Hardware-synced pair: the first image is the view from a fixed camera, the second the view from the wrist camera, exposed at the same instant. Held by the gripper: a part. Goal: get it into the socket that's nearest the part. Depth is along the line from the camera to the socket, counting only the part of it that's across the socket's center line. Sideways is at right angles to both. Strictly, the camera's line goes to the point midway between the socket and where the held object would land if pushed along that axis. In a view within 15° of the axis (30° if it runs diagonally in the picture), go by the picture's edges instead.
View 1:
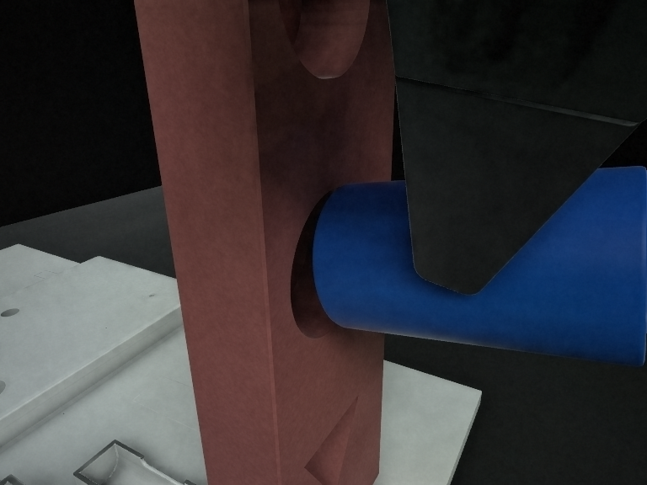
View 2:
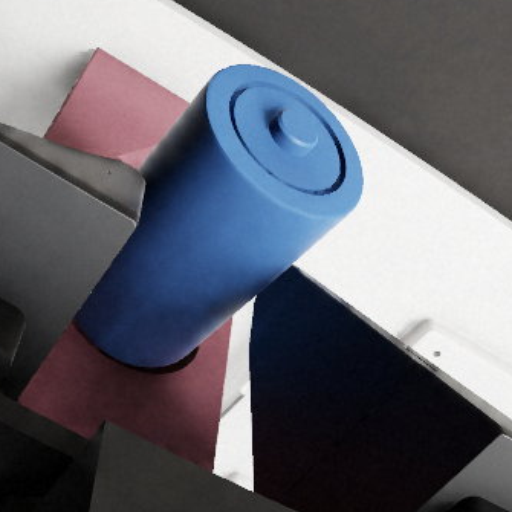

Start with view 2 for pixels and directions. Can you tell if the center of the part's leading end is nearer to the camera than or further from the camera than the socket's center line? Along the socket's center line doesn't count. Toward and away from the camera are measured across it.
nearer
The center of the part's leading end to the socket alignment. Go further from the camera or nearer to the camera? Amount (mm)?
2.7 mm further
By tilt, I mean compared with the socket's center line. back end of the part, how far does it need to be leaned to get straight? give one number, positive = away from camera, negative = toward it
+10°
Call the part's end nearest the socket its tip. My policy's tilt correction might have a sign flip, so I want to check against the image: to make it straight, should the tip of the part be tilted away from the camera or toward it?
The tip should be tilted toward the camera.
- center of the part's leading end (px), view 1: (350, 255)
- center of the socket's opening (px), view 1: (332, 263)
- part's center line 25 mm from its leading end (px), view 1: (455, 259)
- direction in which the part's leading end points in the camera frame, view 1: [-0.84, -0.02, 0.55]
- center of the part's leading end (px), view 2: (133, 298)
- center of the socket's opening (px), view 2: (131, 305)
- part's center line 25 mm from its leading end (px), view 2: (192, 237)
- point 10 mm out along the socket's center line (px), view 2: (154, 277)
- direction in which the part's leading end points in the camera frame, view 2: [-0.52, 0.54, 0.66]
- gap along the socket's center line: 4.1 mm
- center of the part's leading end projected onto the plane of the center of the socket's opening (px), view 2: (124, 310)
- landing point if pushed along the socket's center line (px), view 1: (335, 252)
